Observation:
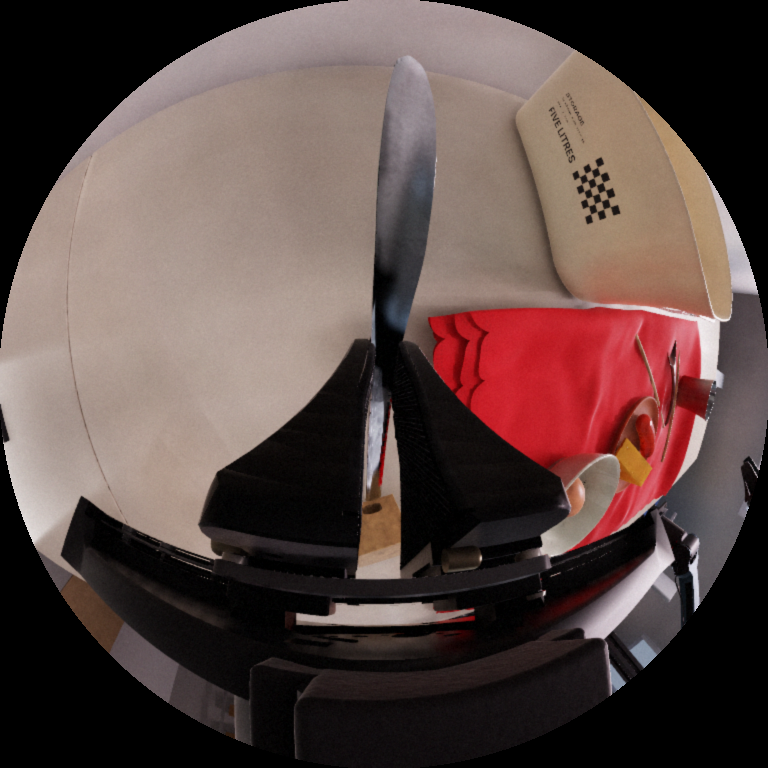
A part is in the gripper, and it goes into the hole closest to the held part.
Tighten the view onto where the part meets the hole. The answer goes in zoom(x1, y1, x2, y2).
zoom(320, 440, 420, 540)
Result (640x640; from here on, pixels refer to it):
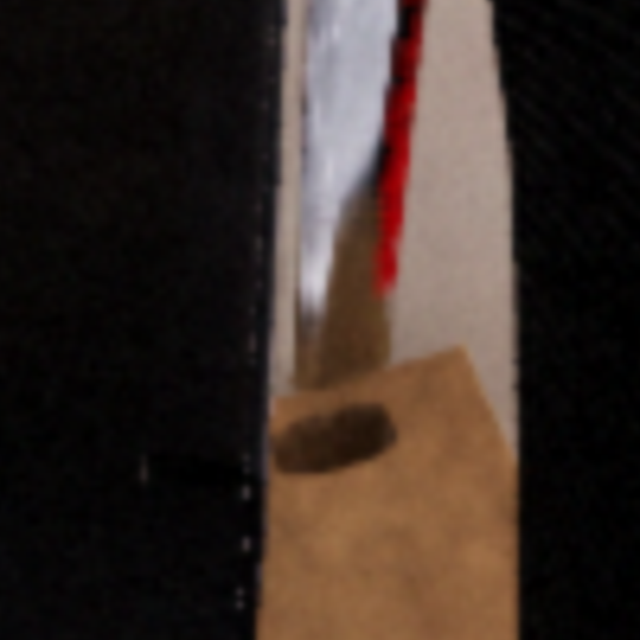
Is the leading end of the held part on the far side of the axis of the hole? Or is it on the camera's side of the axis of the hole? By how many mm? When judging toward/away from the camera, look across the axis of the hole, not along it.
Far side, 1.8 mm
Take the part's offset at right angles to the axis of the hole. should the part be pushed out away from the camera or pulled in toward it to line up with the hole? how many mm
pulled in toward the camera, 1.8 mm
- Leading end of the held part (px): (337, 373)
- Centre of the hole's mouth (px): (333, 440)
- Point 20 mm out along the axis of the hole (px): (337, 363)
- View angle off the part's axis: 25.4°
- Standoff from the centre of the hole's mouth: 13.8 mm
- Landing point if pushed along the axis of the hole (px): (334, 425)
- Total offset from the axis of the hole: 1.8 mm
